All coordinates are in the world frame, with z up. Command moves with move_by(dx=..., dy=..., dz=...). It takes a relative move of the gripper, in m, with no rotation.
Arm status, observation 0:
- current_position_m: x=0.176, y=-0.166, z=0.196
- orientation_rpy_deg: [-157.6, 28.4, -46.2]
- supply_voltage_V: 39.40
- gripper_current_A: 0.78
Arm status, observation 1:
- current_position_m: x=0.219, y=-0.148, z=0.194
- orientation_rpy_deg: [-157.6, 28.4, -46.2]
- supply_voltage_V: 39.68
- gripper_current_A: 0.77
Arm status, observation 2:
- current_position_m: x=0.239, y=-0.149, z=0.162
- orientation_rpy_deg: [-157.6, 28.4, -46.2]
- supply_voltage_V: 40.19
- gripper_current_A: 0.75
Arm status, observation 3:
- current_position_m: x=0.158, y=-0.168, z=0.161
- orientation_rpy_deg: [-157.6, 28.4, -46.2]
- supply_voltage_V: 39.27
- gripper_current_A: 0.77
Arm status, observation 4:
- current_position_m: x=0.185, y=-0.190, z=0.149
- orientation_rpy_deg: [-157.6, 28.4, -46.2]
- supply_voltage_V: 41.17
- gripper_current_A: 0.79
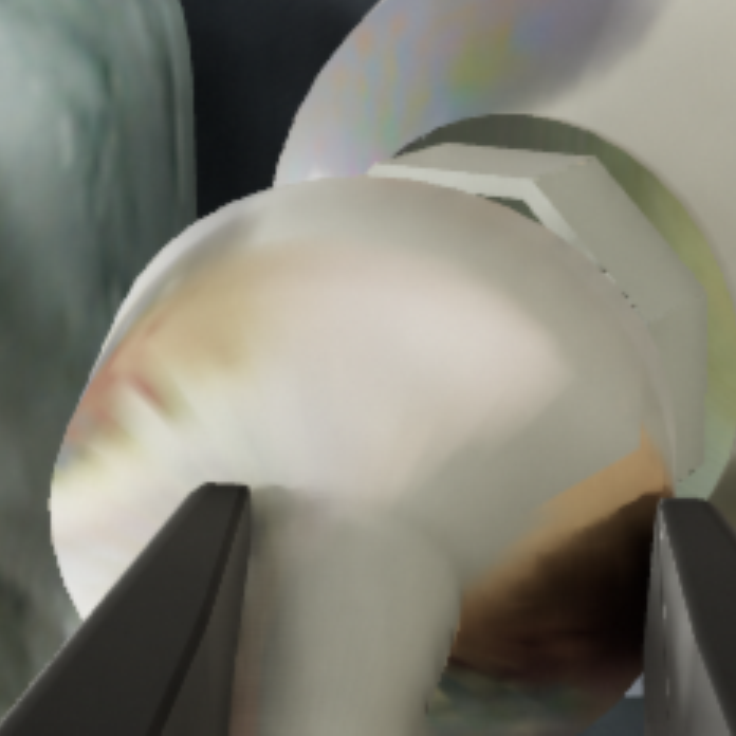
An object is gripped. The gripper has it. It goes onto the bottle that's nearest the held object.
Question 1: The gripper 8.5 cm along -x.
move_by(dx=-0.085, dy=0.000, dz=0.000)
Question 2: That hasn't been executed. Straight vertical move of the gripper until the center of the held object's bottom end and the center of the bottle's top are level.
move_by(dx=0.000, dy=0.000, dz=-0.009)
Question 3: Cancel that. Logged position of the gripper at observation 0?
x=0.176, y=-0.166, z=0.196
